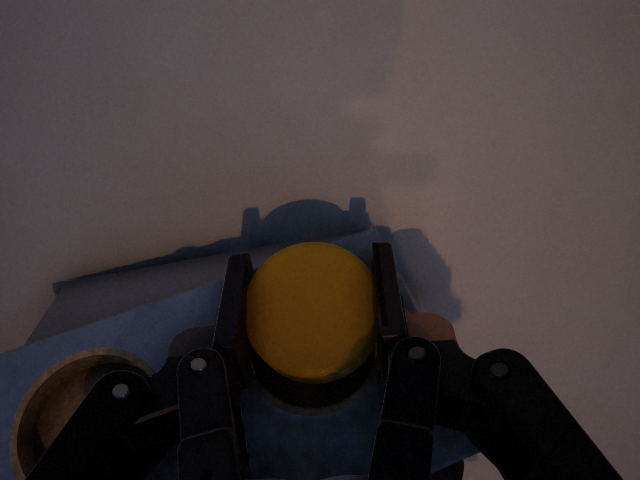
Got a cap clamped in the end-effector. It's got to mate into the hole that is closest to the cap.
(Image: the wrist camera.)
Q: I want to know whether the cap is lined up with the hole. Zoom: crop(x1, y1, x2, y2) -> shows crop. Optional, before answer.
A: crop(200, 180, 500, 480)
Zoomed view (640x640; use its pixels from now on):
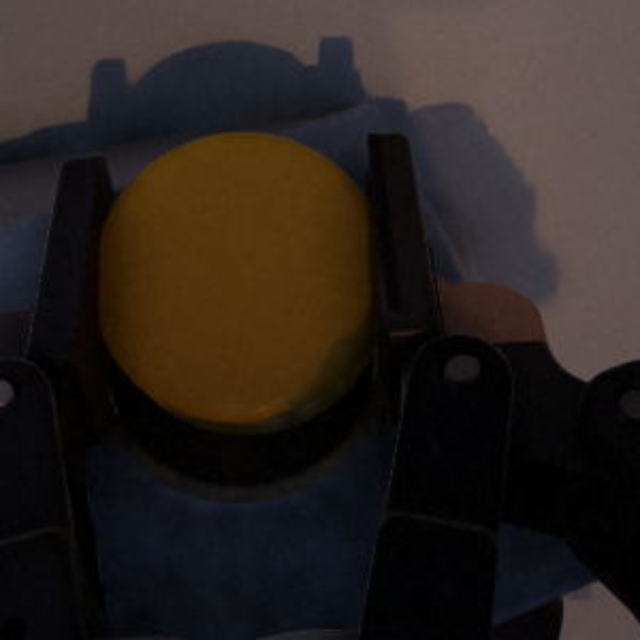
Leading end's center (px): (247,295)
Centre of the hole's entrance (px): (240,343)
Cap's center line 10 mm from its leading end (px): (241,278)
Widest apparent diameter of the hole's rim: 277 px
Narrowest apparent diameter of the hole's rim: 268 px
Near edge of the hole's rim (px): (247,486)
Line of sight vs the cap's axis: 15°
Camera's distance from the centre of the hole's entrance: 17.0 cm
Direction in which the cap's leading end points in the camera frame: [0.08, 0.39, 0.92]
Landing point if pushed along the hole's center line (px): (247,306)
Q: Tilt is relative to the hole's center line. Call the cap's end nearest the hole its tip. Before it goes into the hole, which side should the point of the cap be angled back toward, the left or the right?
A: It should be angled back toward the left.
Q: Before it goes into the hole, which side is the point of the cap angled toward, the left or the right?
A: It's angled toward the right.
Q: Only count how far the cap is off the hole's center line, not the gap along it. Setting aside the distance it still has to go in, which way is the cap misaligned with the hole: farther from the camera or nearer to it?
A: Farther
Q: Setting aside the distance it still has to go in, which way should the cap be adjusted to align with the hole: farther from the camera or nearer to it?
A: Nearer
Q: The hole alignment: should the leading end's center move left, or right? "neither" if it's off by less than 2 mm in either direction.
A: neither
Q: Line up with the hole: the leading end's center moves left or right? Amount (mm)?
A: 2 mm left
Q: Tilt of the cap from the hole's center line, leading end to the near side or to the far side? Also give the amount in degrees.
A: 5° to the far side
